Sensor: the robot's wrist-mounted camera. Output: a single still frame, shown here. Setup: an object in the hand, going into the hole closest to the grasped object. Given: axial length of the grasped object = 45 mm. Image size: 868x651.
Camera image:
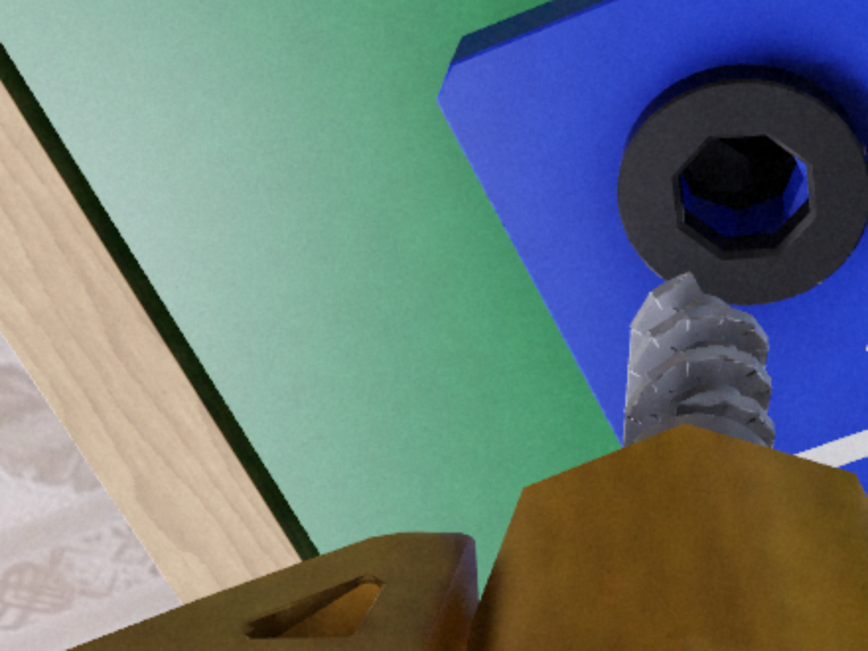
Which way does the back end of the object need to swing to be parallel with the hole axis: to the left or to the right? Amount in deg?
1° left
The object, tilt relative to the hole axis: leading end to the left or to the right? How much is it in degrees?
1° left
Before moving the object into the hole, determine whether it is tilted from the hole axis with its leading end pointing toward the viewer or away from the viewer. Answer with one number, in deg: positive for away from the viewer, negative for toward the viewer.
-1
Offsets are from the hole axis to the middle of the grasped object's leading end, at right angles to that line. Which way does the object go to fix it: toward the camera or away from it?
Away from the camera, 5.0 mm.
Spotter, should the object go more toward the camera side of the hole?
No
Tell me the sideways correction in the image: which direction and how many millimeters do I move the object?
Right, 3.8 mm
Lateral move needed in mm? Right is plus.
3.8 mm
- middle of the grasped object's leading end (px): [698, 325]
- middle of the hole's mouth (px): [744, 196]
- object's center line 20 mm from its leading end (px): [697, 506]
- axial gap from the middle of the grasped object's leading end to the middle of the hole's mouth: 29.2 mm
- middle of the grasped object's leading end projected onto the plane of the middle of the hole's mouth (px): [703, 149]
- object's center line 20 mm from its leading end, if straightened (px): [692, 504]
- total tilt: 1°
